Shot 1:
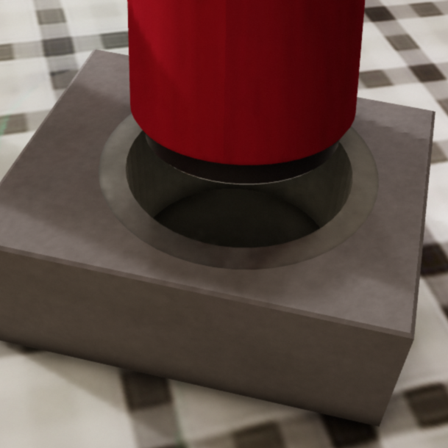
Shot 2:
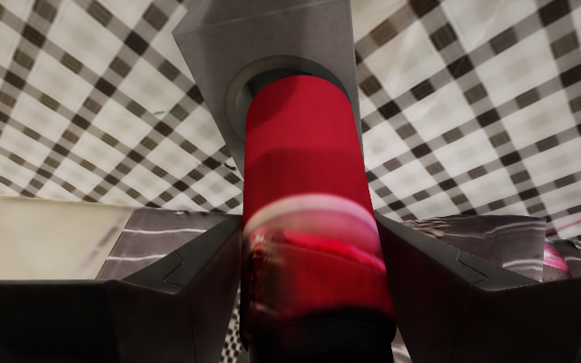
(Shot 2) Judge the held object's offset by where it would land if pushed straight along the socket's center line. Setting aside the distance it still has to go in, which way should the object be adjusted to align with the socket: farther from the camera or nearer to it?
Farther
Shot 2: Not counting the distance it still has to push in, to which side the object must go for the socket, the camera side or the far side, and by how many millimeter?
To the far side, 3.4 mm.
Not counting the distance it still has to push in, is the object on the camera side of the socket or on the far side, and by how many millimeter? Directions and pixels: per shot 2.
On the camera side, 3.4 mm.
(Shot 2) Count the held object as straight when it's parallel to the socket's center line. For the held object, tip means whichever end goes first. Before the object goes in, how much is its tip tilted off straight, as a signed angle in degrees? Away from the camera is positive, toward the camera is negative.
+5.5°
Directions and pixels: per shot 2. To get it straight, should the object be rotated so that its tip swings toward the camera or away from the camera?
Toward the camera
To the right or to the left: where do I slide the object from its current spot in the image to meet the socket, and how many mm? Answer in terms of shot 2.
To the left, 5.9 mm
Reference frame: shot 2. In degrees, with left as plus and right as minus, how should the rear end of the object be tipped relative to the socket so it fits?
+6.3°
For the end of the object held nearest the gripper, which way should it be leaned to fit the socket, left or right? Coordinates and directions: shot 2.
left
